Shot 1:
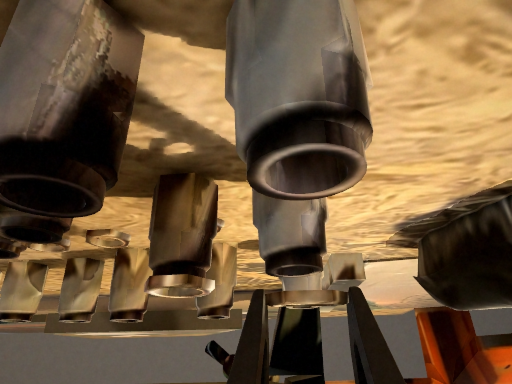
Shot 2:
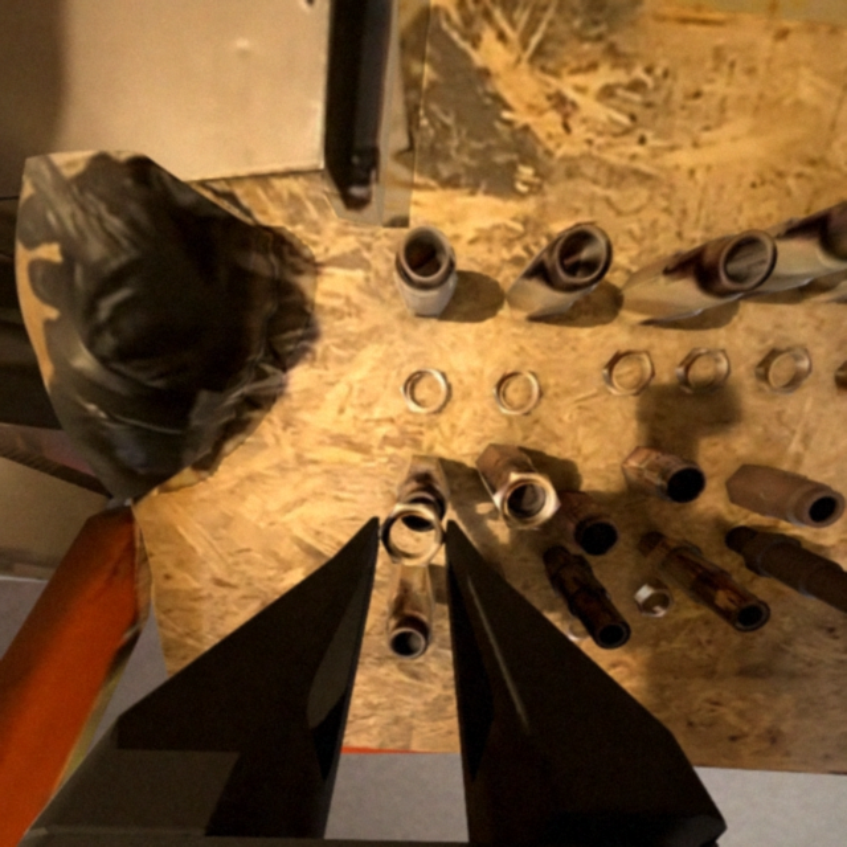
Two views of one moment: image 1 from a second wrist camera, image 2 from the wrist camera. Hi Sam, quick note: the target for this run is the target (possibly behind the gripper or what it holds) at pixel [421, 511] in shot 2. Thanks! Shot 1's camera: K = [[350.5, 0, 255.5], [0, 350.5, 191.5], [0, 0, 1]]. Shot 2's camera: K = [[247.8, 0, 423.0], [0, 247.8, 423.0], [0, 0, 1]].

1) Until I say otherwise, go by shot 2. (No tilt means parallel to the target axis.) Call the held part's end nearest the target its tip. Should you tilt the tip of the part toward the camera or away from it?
toward
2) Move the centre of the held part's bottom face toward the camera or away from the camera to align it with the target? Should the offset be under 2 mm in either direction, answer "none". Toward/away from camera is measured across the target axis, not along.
Toward
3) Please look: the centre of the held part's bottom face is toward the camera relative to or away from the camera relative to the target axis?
Away
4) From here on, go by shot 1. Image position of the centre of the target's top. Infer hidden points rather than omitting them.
(294, 271)
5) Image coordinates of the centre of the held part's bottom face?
(306, 293)
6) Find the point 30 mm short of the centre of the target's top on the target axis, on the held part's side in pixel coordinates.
(300, 362)
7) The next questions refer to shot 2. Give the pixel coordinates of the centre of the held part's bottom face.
(412, 532)
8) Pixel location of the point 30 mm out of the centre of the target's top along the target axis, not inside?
(420, 558)
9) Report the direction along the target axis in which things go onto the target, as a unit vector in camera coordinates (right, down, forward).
[0.01, -0.18, 0.98]
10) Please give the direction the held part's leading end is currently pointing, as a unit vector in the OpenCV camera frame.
[-0.01, -0.09, 1.00]
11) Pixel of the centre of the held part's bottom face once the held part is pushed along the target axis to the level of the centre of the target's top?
(413, 520)
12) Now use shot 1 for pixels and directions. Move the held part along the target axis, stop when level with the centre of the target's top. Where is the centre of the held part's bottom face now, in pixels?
(304, 267)
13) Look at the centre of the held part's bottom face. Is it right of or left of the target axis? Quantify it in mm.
Right, 3.6 mm
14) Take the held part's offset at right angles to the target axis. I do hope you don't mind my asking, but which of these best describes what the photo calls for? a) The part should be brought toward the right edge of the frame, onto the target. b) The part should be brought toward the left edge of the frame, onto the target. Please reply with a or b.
b
